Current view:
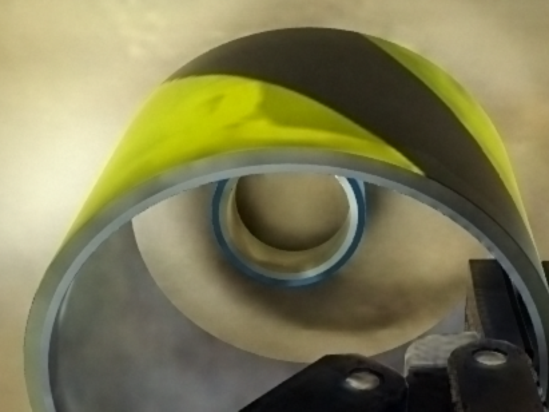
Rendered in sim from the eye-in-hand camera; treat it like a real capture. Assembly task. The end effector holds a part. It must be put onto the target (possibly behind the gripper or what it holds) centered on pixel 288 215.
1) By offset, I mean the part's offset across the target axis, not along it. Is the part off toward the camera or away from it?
toward
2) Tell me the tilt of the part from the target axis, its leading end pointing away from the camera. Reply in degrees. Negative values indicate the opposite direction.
-10
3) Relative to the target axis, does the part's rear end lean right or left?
right
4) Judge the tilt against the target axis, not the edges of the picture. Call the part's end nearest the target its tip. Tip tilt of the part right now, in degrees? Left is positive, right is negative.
+2°
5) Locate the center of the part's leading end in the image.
(315, 217)
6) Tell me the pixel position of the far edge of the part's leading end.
(279, 374)
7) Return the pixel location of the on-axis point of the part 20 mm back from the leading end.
(309, 270)
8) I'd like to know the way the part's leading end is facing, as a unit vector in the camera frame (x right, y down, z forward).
[-0.03, -0.39, 0.92]
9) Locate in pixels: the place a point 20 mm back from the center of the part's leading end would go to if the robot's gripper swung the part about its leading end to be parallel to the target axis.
(308, 253)
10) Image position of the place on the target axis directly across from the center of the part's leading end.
(285, 228)
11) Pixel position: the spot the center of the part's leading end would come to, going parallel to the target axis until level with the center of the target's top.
(317, 204)
